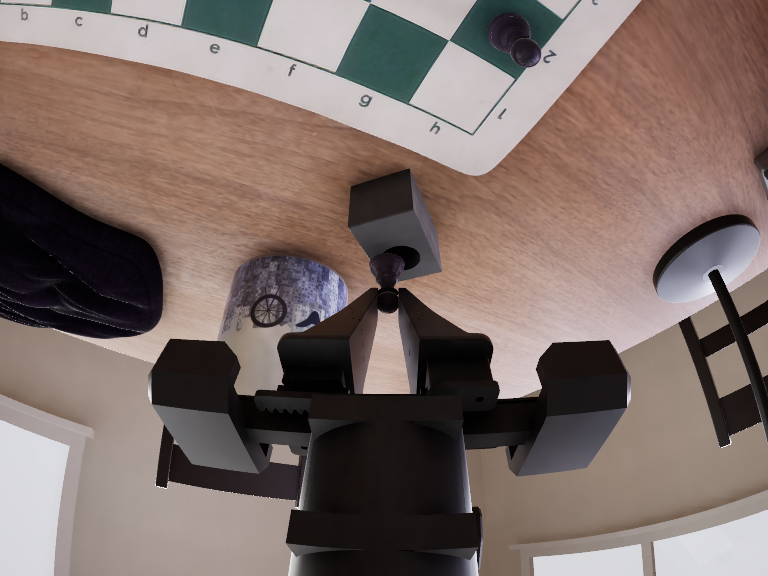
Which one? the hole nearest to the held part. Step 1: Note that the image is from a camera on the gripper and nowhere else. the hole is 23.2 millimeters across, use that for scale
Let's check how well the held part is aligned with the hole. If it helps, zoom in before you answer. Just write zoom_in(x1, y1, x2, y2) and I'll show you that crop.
zoom_in(340, 180, 460, 300)
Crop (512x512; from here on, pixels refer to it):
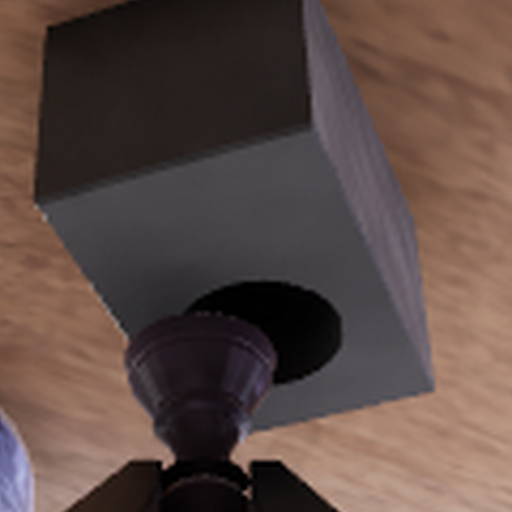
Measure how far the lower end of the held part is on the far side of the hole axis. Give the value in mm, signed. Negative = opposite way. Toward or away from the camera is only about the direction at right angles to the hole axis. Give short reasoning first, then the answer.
Leading end at (199, 359), hole at (259, 336)
Gap along the axis ≈ 7.1 mm
Pushed straight in, it lands at (198, 317)
Its miss has a component of 20.2 px to the near side
Scale that way ≈ 4.63 px/mm
Offset = 20.2 / 4.63 = 4.4 mm
So: -4.4
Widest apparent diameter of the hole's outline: 169 px
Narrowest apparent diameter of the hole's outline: 105 px
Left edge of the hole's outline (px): (174, 338)
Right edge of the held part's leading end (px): (275, 356)
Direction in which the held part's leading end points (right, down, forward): [-0.02, -0.82, 0.57]
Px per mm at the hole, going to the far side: 4.6
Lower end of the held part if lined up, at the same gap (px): (261, 377)
